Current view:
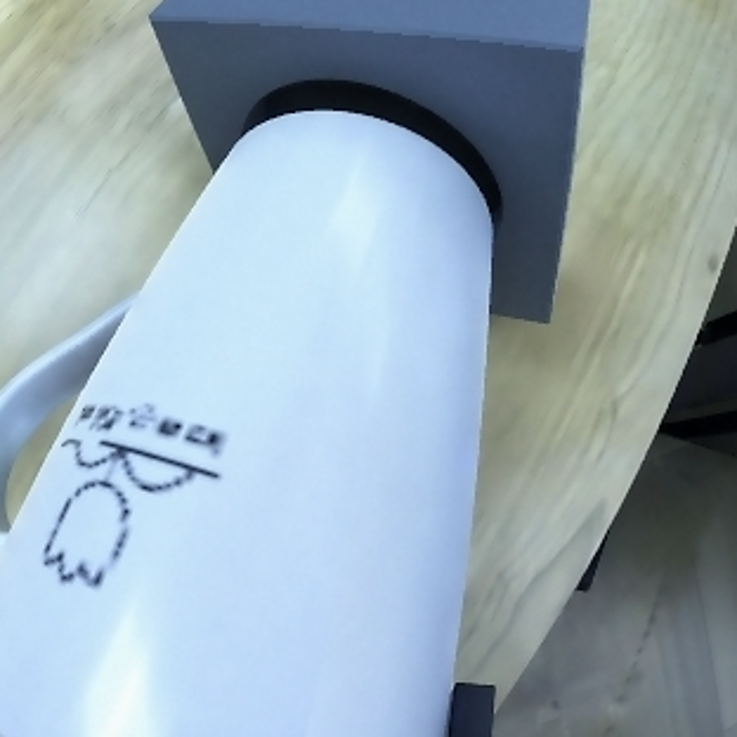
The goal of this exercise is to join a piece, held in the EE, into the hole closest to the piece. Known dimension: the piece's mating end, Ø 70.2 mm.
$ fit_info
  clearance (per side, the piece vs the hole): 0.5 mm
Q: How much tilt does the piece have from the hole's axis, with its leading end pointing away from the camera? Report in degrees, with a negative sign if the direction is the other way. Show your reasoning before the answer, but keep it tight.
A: If it were straight, the piece would be seen about 55° from end-on
It's seen about 52° from end-on
Its back end leans 55 - 52 = 3° toward the camera, so its leading end points away from the camera
Answer: 3

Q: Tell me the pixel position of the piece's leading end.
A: [356, 209]

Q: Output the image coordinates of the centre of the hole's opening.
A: [365, 189]

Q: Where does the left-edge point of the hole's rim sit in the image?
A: [241, 132]

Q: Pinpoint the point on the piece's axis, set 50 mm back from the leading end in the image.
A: [298, 389]

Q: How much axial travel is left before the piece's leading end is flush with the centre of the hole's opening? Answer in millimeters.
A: 7.0 mm

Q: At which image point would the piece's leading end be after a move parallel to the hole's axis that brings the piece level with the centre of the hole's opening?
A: [366, 189]
